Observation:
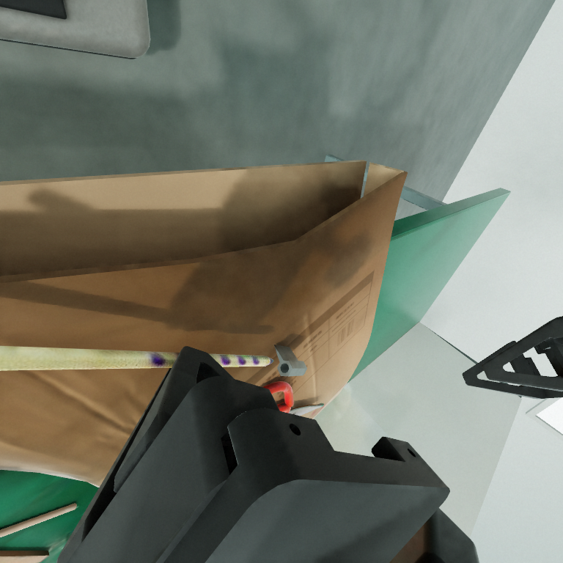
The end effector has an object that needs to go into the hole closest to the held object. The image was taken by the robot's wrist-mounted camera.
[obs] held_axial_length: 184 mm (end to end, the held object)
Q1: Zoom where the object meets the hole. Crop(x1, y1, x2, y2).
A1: crop(240, 300, 340, 400)
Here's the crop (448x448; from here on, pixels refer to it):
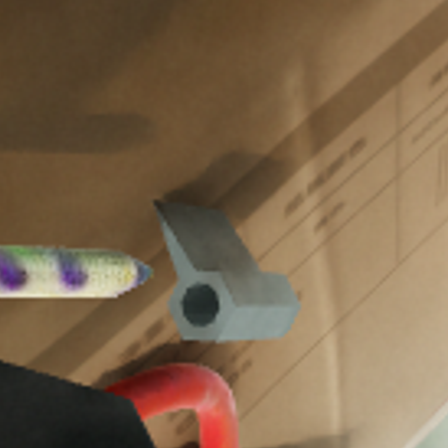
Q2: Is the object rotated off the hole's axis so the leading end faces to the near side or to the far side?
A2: near side
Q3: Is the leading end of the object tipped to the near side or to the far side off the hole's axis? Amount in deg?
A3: 3 deg to the near side
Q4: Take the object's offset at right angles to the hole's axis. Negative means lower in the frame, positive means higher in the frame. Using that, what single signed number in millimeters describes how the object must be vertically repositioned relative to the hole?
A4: -5 mm
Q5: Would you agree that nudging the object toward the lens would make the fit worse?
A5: Yes
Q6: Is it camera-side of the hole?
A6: Yes.
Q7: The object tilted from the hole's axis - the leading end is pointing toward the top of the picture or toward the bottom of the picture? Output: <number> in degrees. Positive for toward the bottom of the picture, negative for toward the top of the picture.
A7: -1
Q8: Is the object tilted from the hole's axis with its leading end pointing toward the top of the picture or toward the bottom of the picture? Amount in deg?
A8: 1 deg up
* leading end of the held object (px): (149, 273)
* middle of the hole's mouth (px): (200, 304)
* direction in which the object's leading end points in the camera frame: [0.51, 0.24, 0.83]
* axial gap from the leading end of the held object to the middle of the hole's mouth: 28 mm
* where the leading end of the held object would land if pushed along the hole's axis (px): (221, 276)
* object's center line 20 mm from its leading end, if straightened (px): (87, 270)
